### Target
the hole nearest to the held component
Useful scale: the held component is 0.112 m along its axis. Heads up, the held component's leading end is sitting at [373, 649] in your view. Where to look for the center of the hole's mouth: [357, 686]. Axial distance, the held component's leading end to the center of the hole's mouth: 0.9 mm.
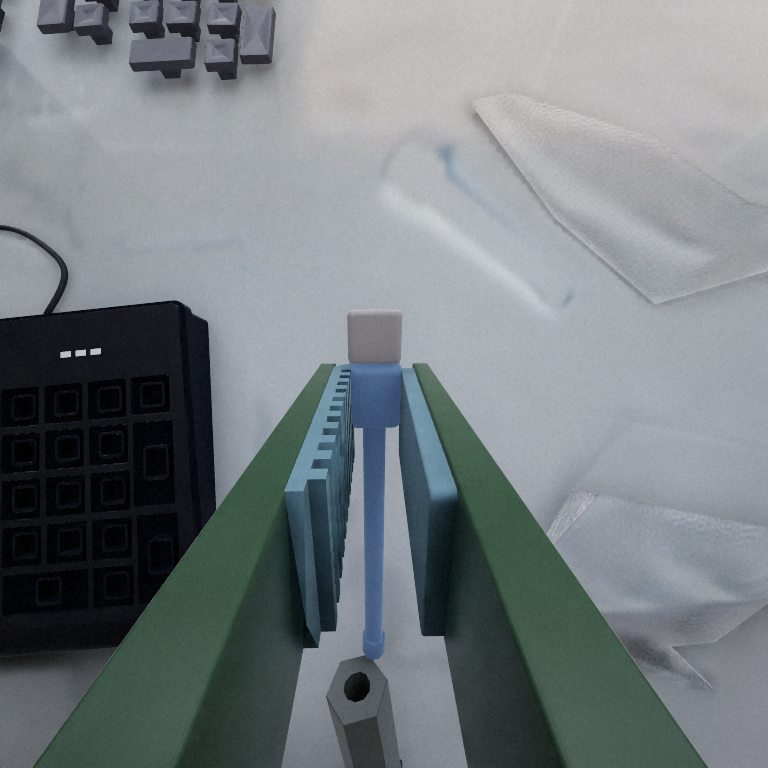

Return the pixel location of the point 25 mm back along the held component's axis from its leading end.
[372, 598]
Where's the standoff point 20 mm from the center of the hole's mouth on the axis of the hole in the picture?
[348, 645]
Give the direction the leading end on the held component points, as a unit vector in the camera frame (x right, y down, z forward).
[0.00, 0.93, 0.37]
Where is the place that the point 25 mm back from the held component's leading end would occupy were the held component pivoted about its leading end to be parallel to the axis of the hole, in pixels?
[365, 597]
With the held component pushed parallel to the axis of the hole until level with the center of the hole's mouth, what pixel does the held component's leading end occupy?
[374, 651]
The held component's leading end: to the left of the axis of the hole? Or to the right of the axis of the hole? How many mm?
7.4 mm right
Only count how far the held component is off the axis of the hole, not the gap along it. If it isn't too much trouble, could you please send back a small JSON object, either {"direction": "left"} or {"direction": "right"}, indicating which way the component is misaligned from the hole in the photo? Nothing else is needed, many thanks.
{"direction": "right"}
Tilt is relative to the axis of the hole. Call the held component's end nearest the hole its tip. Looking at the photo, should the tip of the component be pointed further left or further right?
It should be pointed further right.
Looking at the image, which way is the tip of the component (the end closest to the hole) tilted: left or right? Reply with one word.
left
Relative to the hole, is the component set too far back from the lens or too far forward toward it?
Too far back from the lens, 8.0 mm.
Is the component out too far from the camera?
Yes
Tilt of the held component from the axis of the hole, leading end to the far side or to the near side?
Far side
